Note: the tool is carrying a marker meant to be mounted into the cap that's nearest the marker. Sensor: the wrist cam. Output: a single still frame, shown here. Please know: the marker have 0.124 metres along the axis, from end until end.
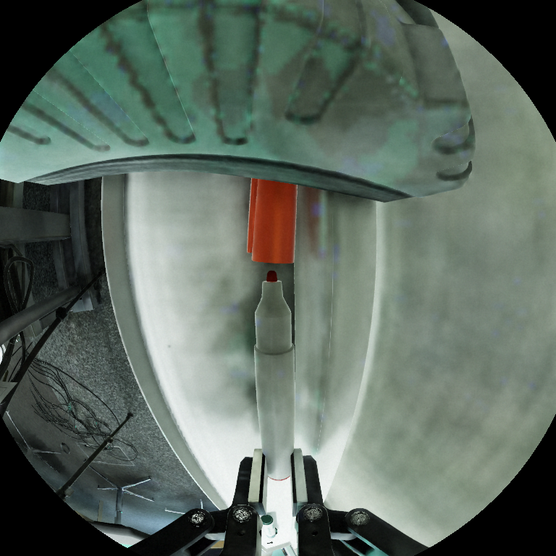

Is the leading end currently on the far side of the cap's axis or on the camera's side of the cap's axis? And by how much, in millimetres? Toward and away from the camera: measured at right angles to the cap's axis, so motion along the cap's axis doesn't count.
Can't tell exactly from this view: somewhere between 6.0 mm to the camera's side and 12.0 mm to the far side. I'd look again from closer, or from another side.
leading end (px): (271, 270)
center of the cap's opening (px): (272, 261)
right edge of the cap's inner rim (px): (291, 262)
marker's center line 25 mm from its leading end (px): (273, 334)
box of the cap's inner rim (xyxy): [254, 259, 291, 263]
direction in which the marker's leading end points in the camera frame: [-0.02, -0.99, -0.11]
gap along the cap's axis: 3.3 mm
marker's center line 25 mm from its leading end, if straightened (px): (268, 332)
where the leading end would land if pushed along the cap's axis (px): (272, 261)
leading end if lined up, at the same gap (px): (272, 269)
